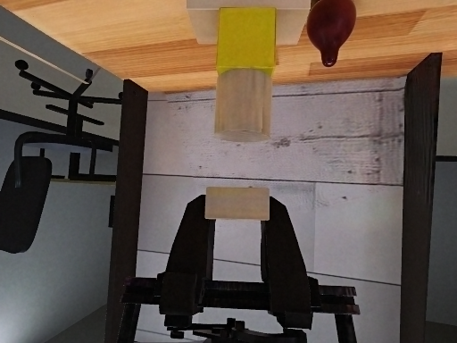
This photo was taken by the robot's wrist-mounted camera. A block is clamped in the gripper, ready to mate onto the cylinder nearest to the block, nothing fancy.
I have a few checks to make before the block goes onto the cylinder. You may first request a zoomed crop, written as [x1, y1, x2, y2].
[160, 120, 310, 270]
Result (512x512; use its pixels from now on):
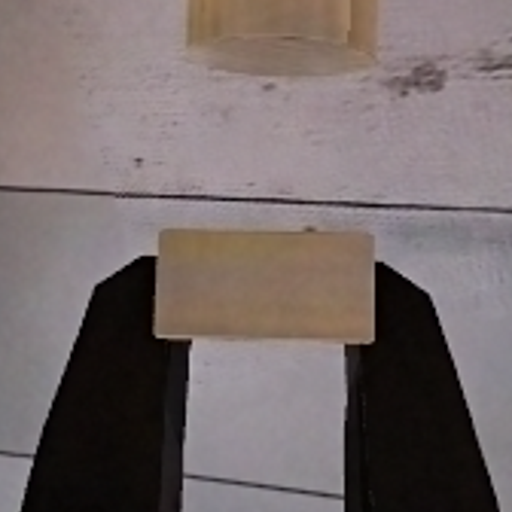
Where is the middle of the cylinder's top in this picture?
[280, 61]
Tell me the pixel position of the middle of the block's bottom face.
[267, 243]
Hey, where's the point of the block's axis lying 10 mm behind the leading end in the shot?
[266, 309]
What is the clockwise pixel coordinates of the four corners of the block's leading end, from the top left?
[157, 228], [374, 232], [355, 255], [185, 251]
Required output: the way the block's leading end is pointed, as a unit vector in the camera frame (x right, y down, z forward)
[0.03, -0.98, 0.20]
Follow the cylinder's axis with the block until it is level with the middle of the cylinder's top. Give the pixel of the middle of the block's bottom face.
[276, 63]
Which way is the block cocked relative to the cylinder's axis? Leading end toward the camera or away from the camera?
away
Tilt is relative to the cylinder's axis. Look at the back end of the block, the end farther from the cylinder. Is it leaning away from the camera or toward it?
Toward it
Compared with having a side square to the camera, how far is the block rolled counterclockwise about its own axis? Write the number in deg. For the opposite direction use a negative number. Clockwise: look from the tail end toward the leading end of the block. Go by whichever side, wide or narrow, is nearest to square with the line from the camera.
1
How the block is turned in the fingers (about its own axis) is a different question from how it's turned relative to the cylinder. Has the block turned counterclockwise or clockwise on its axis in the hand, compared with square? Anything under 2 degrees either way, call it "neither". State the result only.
neither
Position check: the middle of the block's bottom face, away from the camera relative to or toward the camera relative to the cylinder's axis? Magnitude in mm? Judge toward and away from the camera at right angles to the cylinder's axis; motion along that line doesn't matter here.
Can't tell exactly from this view: probably between 6.0 mm toward and 4.0 mm away. A closer look or another angle would help.
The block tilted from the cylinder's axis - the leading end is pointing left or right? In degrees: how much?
left, 2 degrees
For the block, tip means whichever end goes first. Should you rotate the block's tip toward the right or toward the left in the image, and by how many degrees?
Toward the right, 2°
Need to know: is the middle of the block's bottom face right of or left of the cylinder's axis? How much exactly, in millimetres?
left, 0.6 mm
